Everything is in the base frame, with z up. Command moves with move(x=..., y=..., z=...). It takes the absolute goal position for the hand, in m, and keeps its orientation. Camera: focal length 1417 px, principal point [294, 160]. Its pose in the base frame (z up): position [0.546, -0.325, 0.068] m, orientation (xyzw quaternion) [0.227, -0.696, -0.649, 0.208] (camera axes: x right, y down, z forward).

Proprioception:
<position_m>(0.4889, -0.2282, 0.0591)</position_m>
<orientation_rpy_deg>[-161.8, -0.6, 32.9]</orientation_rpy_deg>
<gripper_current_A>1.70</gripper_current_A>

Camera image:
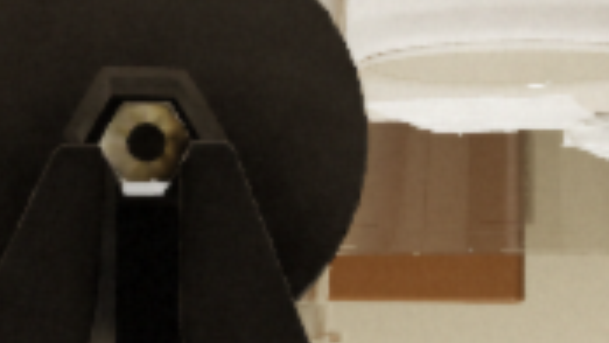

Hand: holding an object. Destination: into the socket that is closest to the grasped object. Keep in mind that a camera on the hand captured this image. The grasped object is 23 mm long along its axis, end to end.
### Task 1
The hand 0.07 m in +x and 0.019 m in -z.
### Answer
move(x=0.5589, y=-0.2282, z=0.0401)
